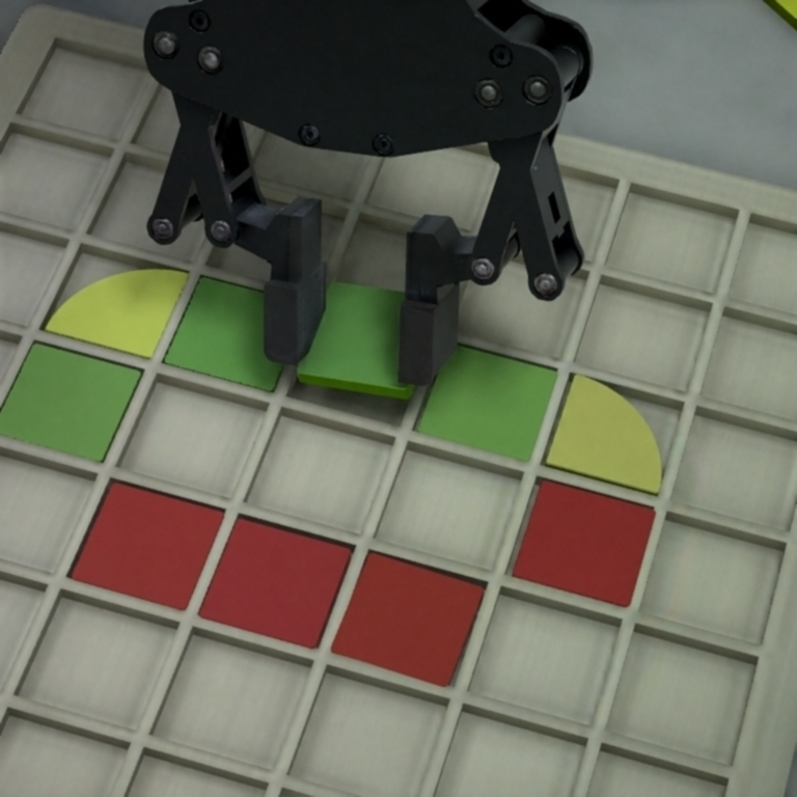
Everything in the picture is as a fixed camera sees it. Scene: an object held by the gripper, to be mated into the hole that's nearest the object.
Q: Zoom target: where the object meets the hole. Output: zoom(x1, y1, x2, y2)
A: zoom(240, 280, 490, 530)
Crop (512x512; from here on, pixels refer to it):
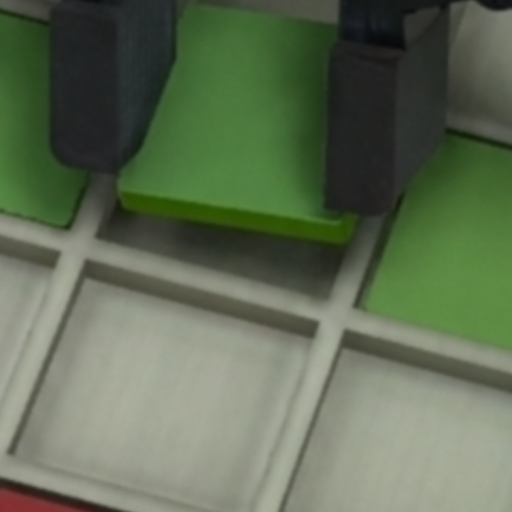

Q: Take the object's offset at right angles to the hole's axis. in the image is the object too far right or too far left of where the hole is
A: too far right

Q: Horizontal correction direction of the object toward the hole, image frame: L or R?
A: L

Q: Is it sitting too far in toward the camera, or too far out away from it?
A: Too far in toward the camera

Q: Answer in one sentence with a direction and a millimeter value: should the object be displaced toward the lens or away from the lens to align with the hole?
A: It should be displaced 1 mm away from the lens.

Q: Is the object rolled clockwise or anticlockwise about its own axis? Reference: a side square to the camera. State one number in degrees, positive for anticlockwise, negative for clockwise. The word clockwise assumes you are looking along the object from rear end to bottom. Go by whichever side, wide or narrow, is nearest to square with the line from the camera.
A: -29.0

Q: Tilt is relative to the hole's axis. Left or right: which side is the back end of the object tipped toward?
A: Left

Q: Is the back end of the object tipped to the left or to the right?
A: left

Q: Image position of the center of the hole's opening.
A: (246, 175)

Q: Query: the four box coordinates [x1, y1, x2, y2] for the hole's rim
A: [92, 52, 398, 301]

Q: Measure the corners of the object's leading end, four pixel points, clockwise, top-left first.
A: (191, 21), (414, 54), (347, 244), (119, 208)

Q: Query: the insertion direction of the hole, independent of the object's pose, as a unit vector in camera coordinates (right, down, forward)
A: [-0.04, 0.58, 0.81]

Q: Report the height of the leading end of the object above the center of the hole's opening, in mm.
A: 9 mm

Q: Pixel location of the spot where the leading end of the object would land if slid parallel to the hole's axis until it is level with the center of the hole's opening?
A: (265, 181)
